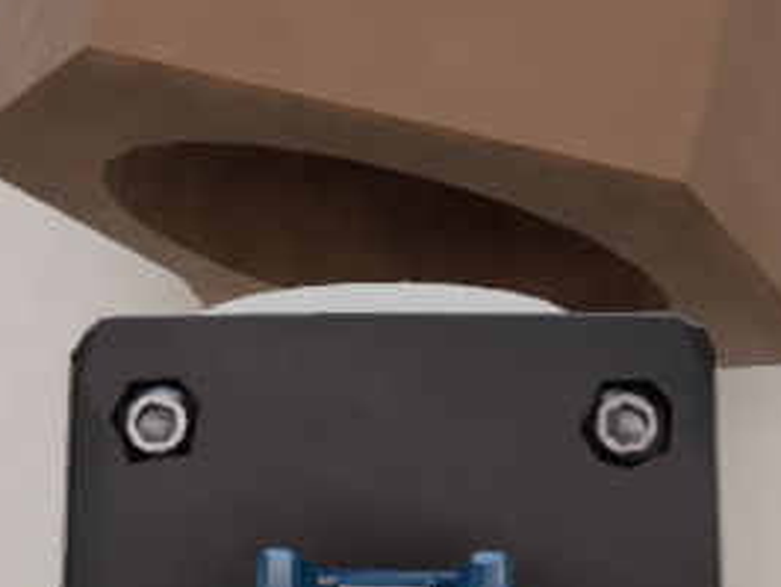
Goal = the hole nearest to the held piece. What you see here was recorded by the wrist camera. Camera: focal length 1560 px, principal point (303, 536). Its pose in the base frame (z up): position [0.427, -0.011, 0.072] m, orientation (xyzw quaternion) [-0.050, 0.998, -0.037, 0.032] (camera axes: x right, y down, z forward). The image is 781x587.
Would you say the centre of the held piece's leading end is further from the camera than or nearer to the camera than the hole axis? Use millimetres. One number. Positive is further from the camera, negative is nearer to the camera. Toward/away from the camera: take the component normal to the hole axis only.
+11
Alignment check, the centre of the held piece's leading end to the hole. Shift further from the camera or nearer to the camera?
Nearer
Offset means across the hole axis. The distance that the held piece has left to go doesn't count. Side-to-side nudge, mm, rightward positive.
-2 mm
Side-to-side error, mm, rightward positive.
2 mm
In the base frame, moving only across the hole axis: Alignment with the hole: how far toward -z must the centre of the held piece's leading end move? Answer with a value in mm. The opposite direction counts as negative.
-11
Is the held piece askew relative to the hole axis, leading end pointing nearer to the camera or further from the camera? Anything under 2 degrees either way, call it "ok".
ok
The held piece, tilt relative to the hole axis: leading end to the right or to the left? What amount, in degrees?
Left, 14 degrees
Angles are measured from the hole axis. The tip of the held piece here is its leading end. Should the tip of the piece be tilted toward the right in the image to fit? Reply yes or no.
yes
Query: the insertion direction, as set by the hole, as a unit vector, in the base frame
[-0.15, -0.99, 0.00]
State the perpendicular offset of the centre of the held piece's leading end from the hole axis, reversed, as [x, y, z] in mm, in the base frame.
[1.0, -0.2, 10.6]
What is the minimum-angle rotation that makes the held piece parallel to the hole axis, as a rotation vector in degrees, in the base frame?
[0, 0, -15]
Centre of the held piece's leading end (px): (380, 329)
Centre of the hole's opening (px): (383, 256)
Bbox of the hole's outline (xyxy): [101, 141, 673, 345]
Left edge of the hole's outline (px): (103, 185)
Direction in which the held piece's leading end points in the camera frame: [0.00, -1.00, 0.08]
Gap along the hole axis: 6 mm
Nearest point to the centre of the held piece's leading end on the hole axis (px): (370, 307)
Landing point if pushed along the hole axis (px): (392, 280)
